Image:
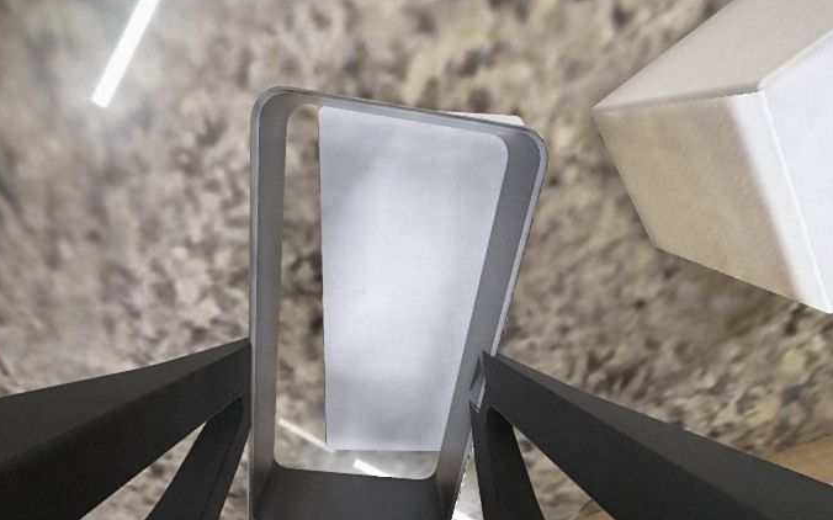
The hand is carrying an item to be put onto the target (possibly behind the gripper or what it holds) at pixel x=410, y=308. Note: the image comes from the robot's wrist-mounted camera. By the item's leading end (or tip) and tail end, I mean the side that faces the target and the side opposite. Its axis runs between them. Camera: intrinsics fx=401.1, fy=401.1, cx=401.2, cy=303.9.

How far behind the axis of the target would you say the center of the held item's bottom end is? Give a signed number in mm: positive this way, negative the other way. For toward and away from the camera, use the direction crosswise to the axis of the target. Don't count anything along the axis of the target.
1.8
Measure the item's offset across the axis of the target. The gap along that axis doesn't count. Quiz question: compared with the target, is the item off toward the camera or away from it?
Away from it
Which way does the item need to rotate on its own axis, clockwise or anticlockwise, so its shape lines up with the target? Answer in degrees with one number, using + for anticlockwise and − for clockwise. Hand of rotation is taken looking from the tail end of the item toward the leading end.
5
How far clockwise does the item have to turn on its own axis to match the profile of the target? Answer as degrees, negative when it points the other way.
-5
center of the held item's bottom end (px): [374, 326]
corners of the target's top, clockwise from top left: [316, 101], [528, 115], [476, 453], [324, 450]
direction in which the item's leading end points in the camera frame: [-0.04, -0.37, 0.93]
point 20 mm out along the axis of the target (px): [415, 341]
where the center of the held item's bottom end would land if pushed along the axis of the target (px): [375, 316]
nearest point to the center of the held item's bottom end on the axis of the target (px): [412, 318]
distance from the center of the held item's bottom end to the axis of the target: 10.3 mm
